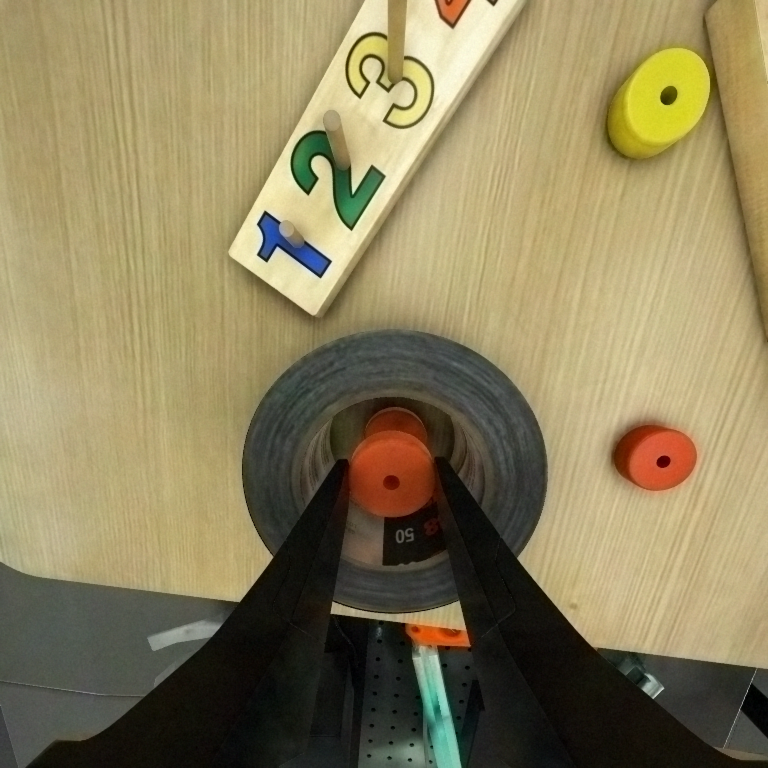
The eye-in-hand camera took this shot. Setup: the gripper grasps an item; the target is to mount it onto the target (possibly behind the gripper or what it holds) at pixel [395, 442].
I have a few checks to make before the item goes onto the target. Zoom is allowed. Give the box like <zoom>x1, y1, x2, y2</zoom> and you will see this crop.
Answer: <zoom>330, 370, 490, 530</zoom>
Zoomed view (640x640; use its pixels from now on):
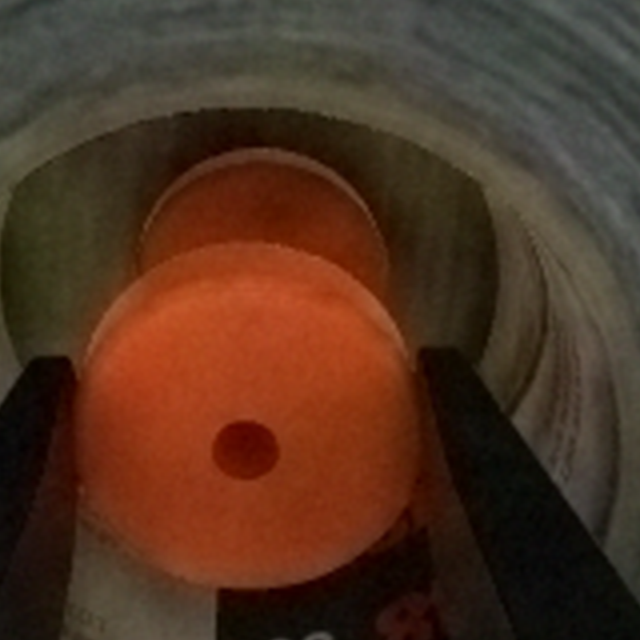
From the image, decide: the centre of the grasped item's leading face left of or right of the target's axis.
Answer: Left
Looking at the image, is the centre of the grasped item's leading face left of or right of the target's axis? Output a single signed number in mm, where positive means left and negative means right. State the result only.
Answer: +2
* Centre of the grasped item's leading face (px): (246, 389)
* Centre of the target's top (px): (260, 290)
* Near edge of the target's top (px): (258, 164)
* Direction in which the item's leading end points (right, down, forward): [0.03, -0.22, 0.98]
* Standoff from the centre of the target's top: 28 mm
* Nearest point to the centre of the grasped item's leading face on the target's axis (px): (265, 391)
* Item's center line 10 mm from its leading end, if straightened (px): (246, 439)
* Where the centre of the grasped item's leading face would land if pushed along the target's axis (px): (246, 288)
